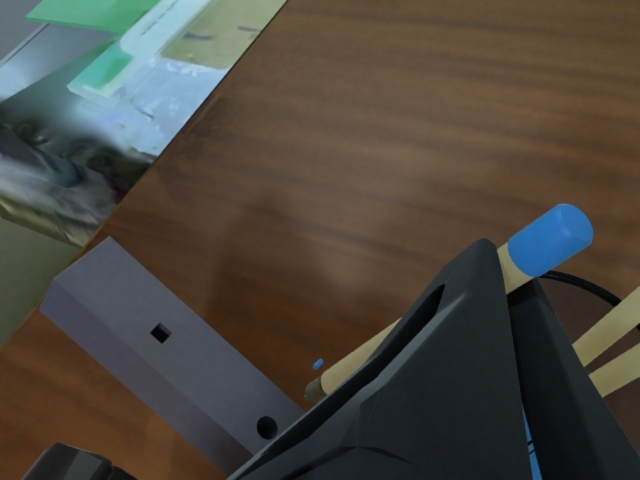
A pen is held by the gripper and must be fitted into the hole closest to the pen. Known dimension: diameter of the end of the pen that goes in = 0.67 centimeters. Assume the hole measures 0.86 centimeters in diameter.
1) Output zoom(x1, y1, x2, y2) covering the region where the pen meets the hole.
zoom(200, 300, 380, 480)
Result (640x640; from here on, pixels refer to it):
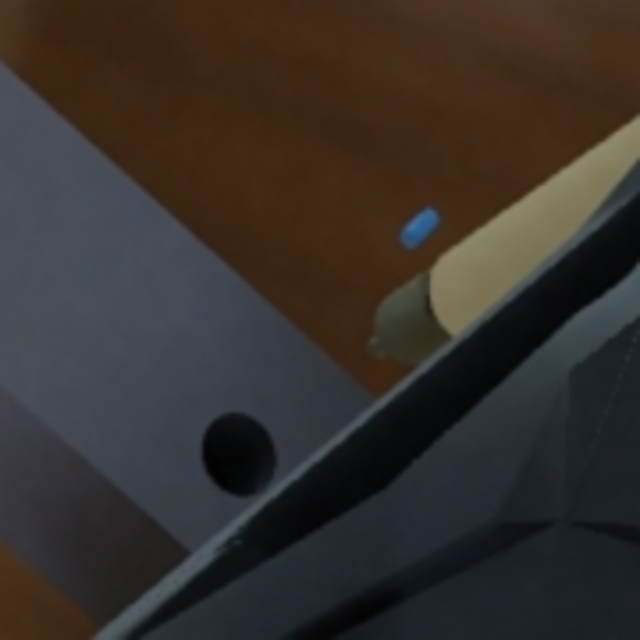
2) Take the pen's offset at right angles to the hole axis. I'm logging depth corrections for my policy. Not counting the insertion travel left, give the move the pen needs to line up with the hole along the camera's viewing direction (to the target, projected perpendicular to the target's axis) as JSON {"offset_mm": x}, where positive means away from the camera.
{"offset_mm": 1}
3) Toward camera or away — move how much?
1 mm away from the camera.
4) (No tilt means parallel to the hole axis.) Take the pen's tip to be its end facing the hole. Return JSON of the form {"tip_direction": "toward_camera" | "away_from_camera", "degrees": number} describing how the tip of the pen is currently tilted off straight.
{"tip_direction": "away_from_camera", "degrees": 6}
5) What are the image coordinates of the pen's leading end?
(373, 350)
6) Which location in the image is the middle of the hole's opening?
(239, 454)
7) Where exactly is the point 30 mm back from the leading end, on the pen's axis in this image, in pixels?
(529, 246)
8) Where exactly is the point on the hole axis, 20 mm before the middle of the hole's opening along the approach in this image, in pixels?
(334, 393)
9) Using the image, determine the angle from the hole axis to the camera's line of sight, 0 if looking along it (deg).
32°
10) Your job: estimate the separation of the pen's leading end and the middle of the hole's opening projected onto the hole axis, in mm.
30 mm
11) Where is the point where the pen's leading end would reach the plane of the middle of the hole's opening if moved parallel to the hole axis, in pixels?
(225, 447)
